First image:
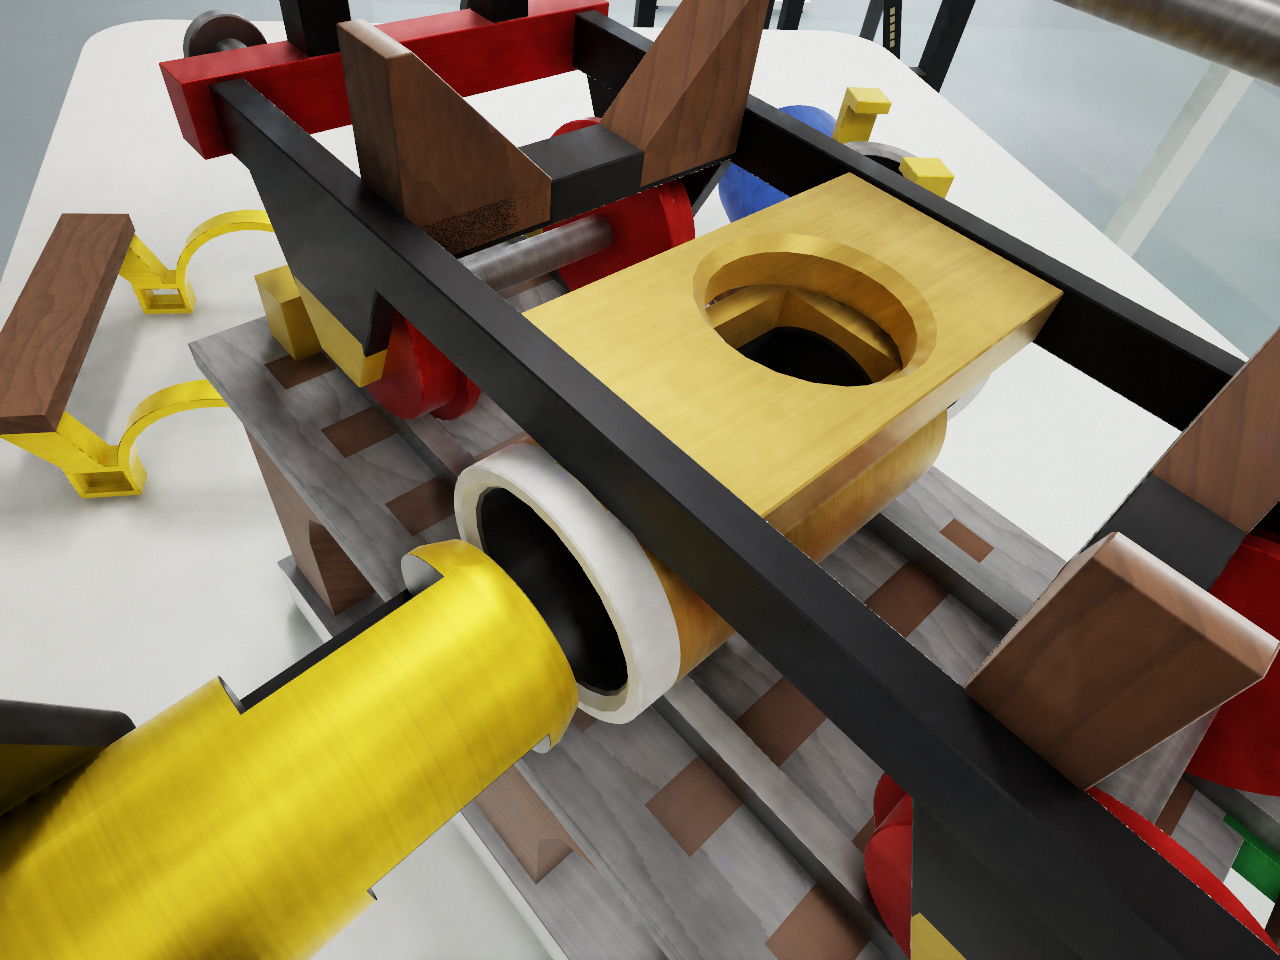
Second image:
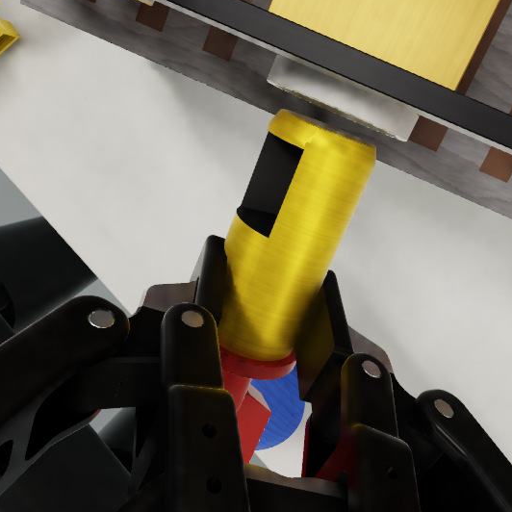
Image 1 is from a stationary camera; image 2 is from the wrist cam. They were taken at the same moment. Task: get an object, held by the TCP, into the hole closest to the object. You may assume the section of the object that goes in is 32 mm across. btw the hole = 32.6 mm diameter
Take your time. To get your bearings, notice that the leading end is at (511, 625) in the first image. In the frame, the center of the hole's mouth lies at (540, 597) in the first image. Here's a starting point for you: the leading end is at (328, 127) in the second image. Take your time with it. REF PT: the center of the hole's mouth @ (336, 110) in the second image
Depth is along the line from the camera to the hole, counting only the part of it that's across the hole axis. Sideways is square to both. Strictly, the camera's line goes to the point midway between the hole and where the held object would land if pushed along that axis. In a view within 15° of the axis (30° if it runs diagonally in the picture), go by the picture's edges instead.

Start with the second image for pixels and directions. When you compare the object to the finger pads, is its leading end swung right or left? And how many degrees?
0°
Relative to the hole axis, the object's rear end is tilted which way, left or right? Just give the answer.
Right
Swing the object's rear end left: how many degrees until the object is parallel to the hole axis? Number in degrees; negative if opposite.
+2
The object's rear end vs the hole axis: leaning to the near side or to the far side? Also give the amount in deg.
Far side, 2°
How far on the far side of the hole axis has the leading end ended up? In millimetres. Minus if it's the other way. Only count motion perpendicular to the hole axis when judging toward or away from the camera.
+2.5
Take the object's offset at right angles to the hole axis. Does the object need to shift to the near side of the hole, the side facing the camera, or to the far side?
near
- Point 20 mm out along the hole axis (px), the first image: (413, 684)
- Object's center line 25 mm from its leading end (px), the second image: (295, 208)
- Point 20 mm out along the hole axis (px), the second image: (306, 177)
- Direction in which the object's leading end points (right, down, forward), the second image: [0.36, -0.89, -0.27]
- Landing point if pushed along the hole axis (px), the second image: (336, 110)
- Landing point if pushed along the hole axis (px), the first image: (539, 606)
